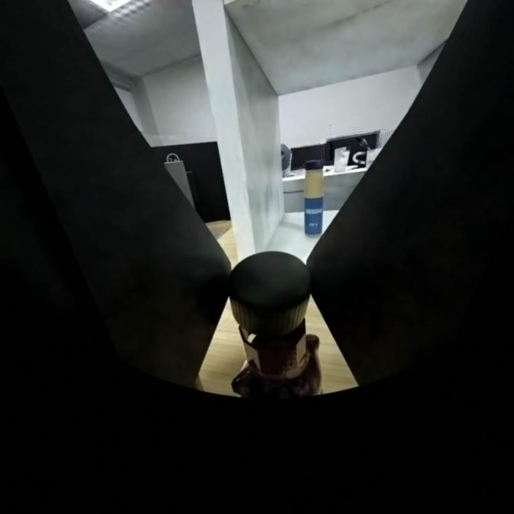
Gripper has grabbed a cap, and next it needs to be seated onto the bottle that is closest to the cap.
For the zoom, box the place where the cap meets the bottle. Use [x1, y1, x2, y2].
[170, 260, 350, 440]
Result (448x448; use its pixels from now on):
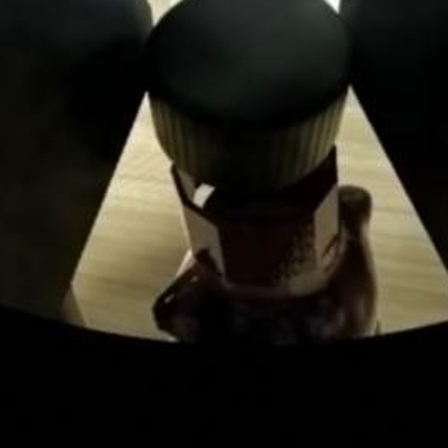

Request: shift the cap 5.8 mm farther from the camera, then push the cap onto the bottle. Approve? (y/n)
No. That move goes the wrong way. Tilt the cap's top 3.2° left and 15.9° farther from the camera, pivoting on its lower end. Move the cap 5.8 mm closer to the camera. Then push it straight on.
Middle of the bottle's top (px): [252, 157]
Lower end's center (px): [246, 103]
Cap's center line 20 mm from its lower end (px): [245, 37]
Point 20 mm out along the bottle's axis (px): [244, 77]
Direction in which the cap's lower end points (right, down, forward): [0.05, 0.74, 0.67]
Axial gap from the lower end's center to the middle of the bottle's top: 9.3 mm
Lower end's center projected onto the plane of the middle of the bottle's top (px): [250, 137]
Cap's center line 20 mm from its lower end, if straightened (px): [237, 18]
